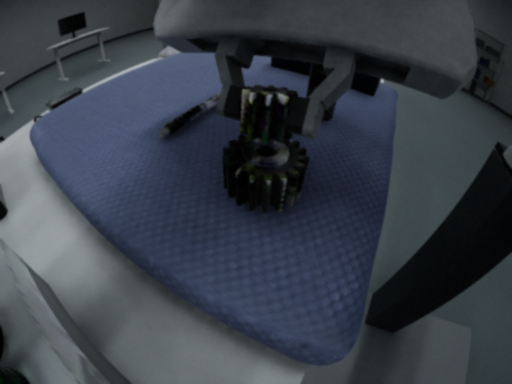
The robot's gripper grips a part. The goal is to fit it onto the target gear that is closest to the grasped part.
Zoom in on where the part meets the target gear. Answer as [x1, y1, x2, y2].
[170, 70, 310, 210]
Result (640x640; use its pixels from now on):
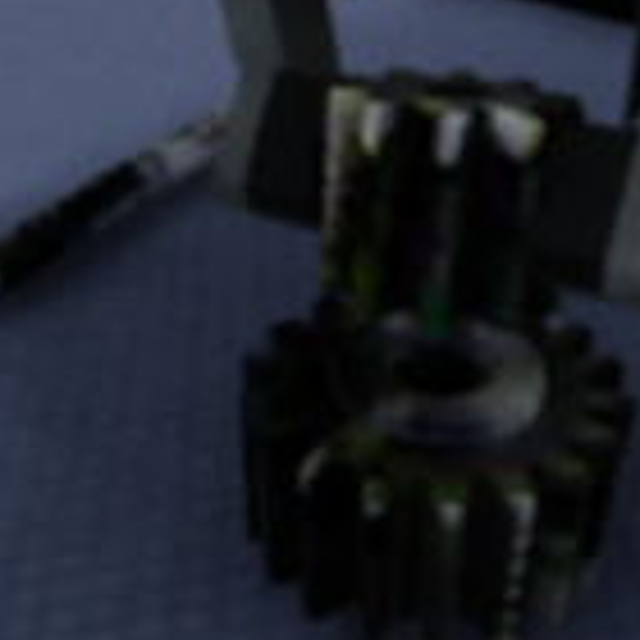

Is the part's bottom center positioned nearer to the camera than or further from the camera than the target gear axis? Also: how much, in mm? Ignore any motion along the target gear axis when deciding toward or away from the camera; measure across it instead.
further, 4.0 mm

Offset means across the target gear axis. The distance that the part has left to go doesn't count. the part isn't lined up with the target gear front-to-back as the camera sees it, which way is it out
back, away from the camera

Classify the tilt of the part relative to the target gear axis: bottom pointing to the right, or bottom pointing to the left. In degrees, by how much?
0°

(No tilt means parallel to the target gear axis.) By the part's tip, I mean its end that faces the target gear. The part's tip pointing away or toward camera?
toward

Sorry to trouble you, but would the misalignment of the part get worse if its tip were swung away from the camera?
No
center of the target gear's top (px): (439, 363)
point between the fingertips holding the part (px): (430, 265)
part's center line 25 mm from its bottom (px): (459, 90)
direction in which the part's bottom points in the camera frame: [-0.06, 0.81, 0.58]
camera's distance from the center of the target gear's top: 13.8 cm
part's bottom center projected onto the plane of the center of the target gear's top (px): (437, 345)
